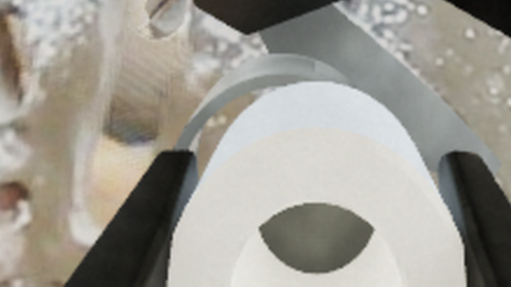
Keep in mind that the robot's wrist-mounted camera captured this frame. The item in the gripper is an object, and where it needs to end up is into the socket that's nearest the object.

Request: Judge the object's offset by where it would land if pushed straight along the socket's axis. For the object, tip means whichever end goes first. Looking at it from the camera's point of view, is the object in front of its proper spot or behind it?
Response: front
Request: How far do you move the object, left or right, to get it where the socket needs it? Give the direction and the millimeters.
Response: 5.9 mm left
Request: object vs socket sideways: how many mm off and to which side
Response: 5.9 mm, right
